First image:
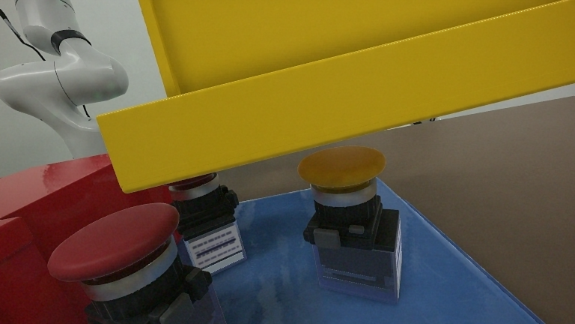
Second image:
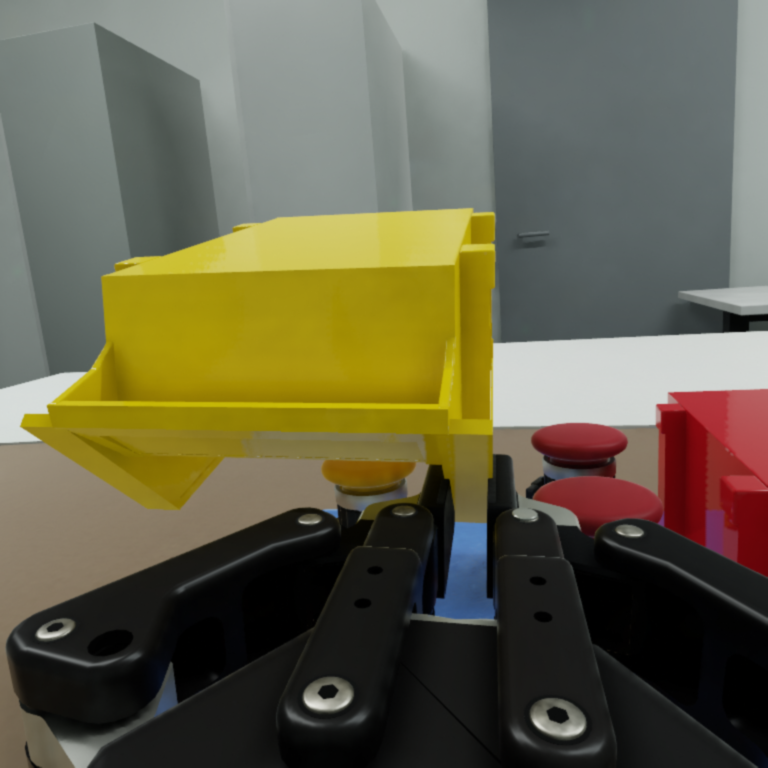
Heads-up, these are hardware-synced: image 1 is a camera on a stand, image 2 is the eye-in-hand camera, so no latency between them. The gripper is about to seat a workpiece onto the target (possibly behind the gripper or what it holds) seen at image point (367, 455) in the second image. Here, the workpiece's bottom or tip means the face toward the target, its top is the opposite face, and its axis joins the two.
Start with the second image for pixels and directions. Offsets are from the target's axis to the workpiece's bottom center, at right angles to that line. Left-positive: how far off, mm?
2.9 mm

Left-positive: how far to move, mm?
-2.9 mm

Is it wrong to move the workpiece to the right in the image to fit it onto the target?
No

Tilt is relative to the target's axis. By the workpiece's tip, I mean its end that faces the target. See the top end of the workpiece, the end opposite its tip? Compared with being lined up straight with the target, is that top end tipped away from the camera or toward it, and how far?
Toward the camera, 10 degrees.
